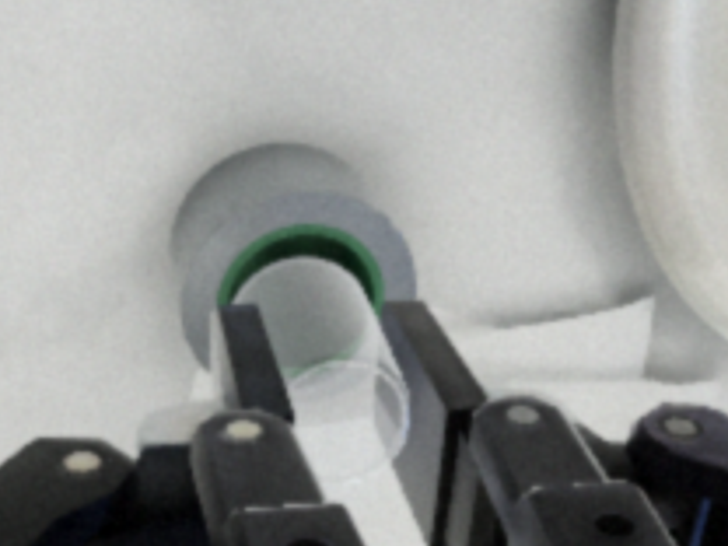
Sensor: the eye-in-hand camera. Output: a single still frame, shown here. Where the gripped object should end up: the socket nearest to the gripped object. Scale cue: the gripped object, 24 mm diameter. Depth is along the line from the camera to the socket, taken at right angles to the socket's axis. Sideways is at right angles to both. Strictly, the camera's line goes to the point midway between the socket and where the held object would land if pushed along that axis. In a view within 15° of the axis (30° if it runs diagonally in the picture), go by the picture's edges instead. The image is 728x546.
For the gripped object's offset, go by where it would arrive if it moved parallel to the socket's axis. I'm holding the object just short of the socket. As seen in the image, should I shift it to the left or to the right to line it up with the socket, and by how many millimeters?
To the right, 1.8 mm
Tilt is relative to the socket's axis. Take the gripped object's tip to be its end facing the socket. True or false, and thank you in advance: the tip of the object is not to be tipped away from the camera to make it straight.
True
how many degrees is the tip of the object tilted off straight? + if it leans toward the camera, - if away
-5°
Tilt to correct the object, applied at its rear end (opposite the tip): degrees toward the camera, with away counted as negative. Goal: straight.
-5°
